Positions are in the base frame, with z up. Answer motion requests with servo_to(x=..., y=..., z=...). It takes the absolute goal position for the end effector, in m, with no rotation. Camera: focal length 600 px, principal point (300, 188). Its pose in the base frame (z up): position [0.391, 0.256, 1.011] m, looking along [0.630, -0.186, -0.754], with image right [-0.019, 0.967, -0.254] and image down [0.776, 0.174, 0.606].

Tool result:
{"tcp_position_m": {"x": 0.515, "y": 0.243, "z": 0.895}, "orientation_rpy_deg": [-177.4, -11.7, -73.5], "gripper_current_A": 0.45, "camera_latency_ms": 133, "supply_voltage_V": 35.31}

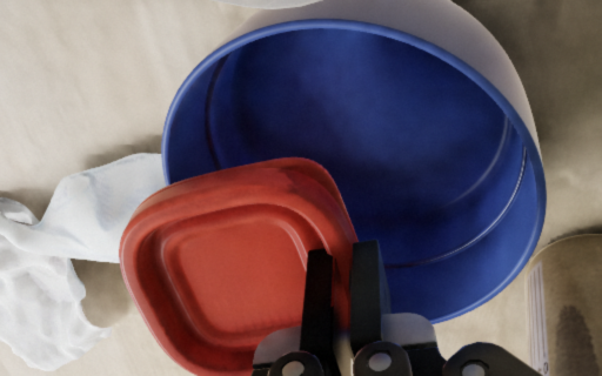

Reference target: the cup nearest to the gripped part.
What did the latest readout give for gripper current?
0.45 A
